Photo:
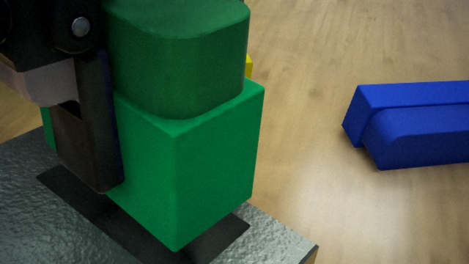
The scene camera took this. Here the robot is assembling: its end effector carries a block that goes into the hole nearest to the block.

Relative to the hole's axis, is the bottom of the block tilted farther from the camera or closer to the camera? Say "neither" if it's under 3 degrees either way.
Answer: neither
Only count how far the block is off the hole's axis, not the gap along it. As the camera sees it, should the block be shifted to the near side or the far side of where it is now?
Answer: the near side
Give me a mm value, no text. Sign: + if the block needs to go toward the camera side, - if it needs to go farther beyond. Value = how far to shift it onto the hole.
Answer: 4
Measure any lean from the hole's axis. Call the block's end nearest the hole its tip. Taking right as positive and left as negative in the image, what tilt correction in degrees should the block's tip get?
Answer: -2°
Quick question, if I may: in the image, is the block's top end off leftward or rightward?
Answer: It is off 2° leftward.
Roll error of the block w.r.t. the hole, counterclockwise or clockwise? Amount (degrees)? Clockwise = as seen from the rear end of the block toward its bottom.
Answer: clockwise, 4 degrees
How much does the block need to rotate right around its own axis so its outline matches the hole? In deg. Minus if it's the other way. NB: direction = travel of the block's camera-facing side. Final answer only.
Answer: 4
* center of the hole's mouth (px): (140, 200)
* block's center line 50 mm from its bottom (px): (136, 18)
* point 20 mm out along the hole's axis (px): (139, 150)
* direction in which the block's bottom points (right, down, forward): [-0.07, 0.81, 0.59]
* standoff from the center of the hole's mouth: 10 mm
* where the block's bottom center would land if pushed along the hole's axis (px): (144, 191)
